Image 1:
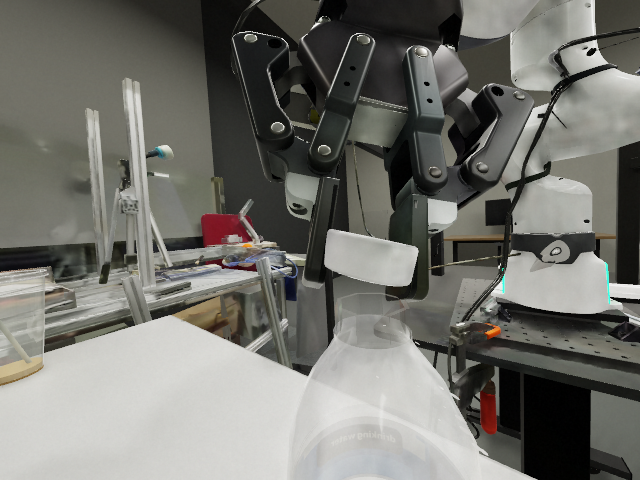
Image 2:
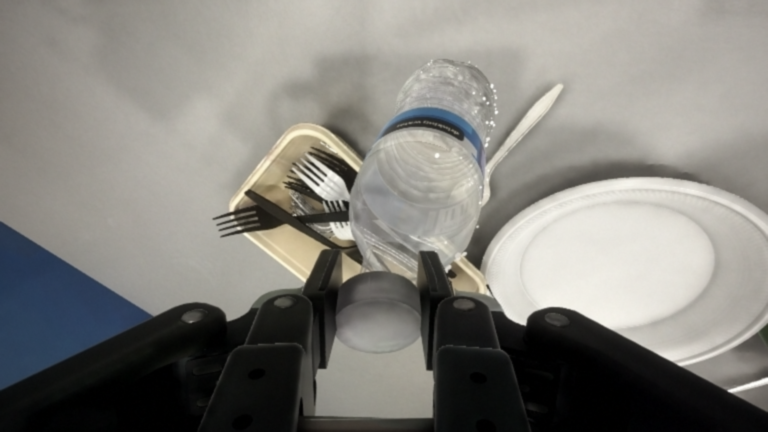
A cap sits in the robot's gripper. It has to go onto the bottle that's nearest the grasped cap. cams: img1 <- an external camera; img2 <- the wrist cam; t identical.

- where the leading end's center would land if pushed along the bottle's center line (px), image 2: (385, 279)
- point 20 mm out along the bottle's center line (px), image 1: (367, 242)
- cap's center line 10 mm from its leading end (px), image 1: (370, 243)
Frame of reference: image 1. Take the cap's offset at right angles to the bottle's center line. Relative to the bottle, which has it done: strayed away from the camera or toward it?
away
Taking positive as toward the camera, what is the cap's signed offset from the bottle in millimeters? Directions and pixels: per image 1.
-1.5 mm
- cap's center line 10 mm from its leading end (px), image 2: (378, 323)
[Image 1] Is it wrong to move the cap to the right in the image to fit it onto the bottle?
No
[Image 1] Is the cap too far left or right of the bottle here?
left
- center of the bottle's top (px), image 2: (388, 283)
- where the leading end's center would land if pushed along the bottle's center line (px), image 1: (365, 301)
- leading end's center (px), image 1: (363, 272)
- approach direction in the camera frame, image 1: [0.06, 1.00, 0.05]
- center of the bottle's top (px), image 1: (369, 302)
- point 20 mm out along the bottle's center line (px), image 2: (373, 327)
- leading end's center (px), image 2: (378, 299)
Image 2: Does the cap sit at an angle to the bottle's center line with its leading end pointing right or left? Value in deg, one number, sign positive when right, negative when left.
-15
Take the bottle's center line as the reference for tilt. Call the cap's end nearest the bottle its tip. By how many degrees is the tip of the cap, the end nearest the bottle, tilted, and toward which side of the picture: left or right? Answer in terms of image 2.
15° to the left
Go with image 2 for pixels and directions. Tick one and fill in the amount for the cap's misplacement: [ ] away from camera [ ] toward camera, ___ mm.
Toward camera, 1.5 mm
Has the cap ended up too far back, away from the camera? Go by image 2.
No
